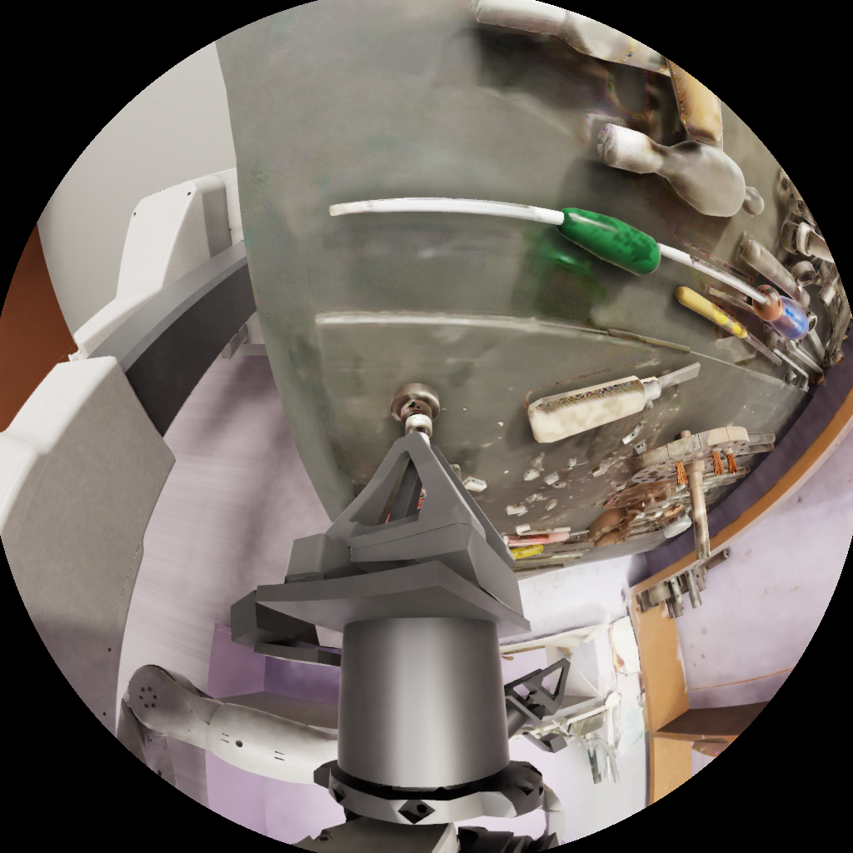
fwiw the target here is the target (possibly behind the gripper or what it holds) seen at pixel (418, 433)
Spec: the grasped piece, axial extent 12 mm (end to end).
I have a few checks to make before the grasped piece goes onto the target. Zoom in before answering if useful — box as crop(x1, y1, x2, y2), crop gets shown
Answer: crop(380, 380, 480, 480)
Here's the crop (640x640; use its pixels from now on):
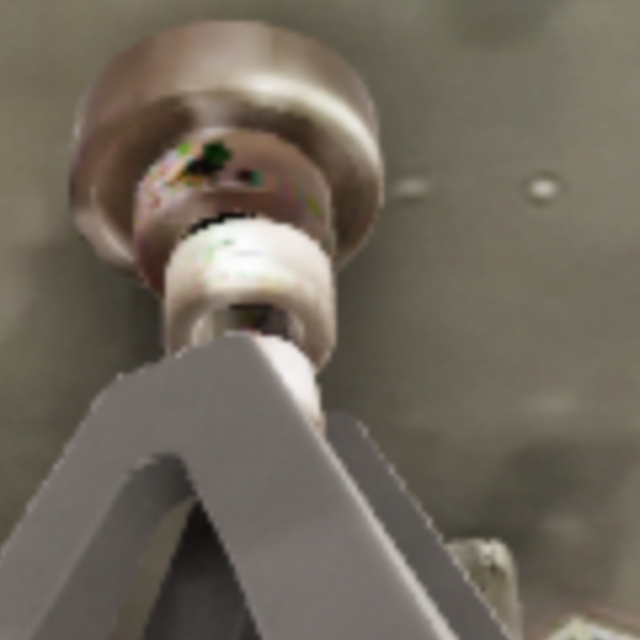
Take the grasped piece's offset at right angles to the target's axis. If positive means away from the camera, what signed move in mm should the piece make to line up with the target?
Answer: +2.9 mm
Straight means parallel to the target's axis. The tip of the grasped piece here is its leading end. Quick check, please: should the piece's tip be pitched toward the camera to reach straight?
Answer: Yes
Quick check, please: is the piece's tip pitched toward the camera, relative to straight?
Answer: No
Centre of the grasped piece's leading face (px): (249, 377)
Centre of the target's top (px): (248, 345)
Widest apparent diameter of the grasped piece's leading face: 128 px
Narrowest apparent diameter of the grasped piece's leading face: 94 px
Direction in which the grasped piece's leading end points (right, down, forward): [-0.08, -0.64, 0.76]
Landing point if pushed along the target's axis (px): (248, 323)
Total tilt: 7 degrees
